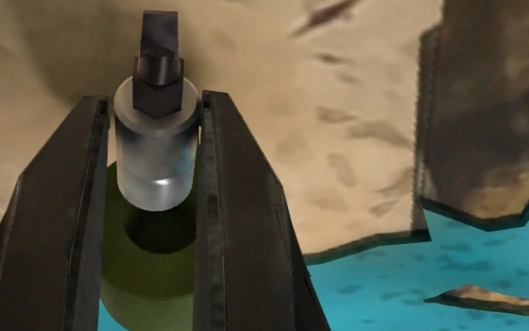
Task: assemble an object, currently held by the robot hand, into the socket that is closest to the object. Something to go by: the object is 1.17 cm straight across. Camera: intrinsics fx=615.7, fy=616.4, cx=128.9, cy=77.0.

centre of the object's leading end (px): (154, 179)
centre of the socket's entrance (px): (162, 215)
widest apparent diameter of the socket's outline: 82 px
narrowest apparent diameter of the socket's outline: 73 px
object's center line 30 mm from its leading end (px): (159, 43)
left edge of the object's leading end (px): (117, 182)
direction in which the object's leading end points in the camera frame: [0.01, 0.67, 0.74]
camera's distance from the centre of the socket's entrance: 11.9 cm
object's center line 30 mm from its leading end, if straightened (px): (140, 48)
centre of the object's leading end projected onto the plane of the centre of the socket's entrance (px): (161, 240)
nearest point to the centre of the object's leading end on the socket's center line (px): (156, 153)

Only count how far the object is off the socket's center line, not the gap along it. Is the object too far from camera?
No

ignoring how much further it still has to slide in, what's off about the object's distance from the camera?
it's too close

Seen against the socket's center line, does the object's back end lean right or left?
right

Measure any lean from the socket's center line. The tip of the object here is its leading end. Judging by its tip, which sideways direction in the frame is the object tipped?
Left

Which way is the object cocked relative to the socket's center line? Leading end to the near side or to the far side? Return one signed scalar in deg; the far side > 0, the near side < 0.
-1

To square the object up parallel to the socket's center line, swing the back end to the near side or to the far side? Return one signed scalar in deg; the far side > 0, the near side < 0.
-1
